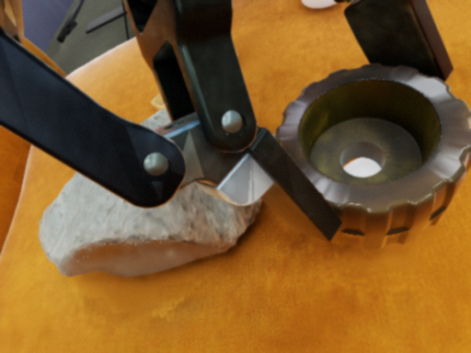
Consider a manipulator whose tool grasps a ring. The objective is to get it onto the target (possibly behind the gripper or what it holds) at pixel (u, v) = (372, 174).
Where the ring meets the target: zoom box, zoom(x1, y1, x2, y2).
zoom(190, 20, 470, 300)
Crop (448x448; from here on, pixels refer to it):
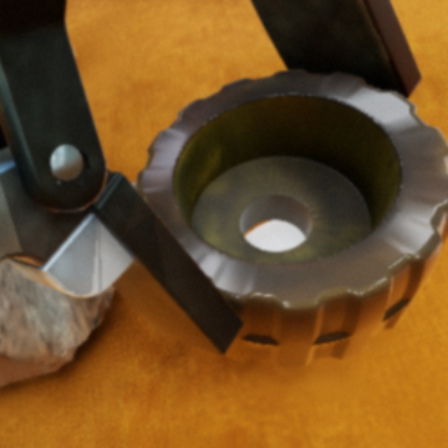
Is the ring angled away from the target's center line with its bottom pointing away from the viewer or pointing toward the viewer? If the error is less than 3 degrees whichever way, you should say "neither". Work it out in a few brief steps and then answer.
If it were straight, the ring would be seen about 32° from end-on
It's seen about 28° from end-on
Its tail end leans 32 - 28 = 4° toward the viewer, so its bottom points away from the viewer
Answer: Away
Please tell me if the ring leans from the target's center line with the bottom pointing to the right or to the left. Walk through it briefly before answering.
Bottom at [273, 247]
30 mm back along its center line: [277, 176]
If it were straight, that would be at [266, 170]
The difference has a component of 10.9 px to the right
At about 5.42 px/mm, that's 10.9 / 5.42 = 2.0 mm
Its tail end leans asin(2.0 / 30) = 4° that way, so its bottom points to the left
Answer: Left
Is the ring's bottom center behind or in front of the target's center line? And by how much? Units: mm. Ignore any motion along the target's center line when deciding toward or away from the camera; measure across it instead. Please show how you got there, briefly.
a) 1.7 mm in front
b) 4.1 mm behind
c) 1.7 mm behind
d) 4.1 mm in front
Bottom at [273, 247], target at [292, 247]
Gap along the axis ≈ 7.1 mm
Pushed straight on, it lands at [274, 261]
Its miss has a component of 13.4 px toward the viewer
Scale that way ≈ 3.25 px/mm
Offset = 13.4 / 3.25 = 4.1 mm
Answer: d
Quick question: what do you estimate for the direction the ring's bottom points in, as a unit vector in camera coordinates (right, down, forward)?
[0.33, 0.47, 0.82]
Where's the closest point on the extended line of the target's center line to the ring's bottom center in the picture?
[291, 232]
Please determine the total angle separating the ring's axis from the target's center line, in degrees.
5 degrees
